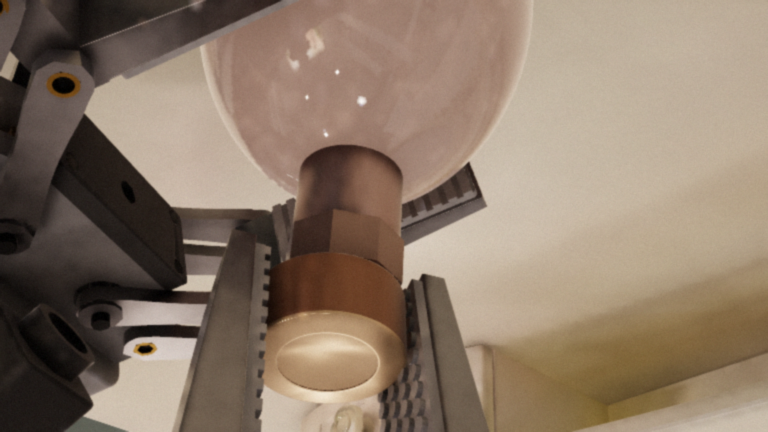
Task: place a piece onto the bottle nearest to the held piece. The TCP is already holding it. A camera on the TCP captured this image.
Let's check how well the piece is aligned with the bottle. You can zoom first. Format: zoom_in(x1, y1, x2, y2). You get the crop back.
zoom_in(200, 180, 440, 420)
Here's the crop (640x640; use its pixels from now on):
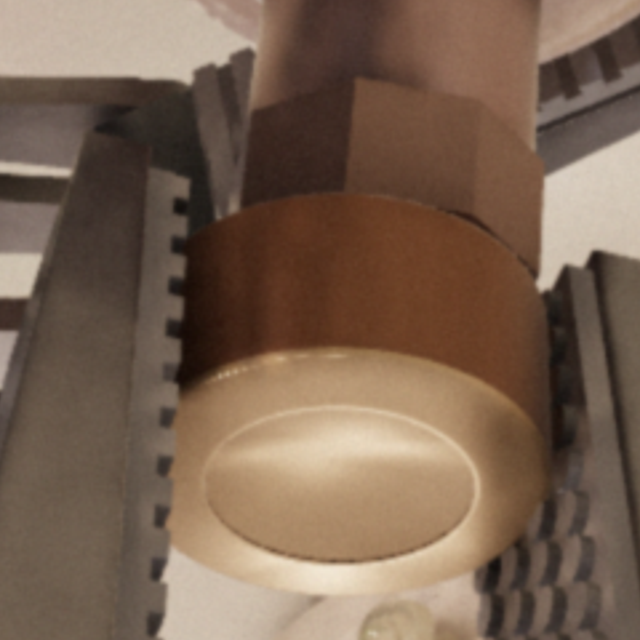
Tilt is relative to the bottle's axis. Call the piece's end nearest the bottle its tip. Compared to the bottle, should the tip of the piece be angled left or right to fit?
Right.
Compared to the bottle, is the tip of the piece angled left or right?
Left.
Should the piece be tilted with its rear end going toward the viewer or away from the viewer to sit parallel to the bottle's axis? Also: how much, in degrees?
8.5° away
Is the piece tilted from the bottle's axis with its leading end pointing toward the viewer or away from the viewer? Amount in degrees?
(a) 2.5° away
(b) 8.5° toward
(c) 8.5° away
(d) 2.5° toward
c
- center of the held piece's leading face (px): (345, 320)
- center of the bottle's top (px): (375, 282)
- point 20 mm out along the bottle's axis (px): (353, 533)
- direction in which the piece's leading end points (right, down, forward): [-0.01, -0.72, 0.69]
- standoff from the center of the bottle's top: 3 mm
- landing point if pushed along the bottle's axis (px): (349, 280)
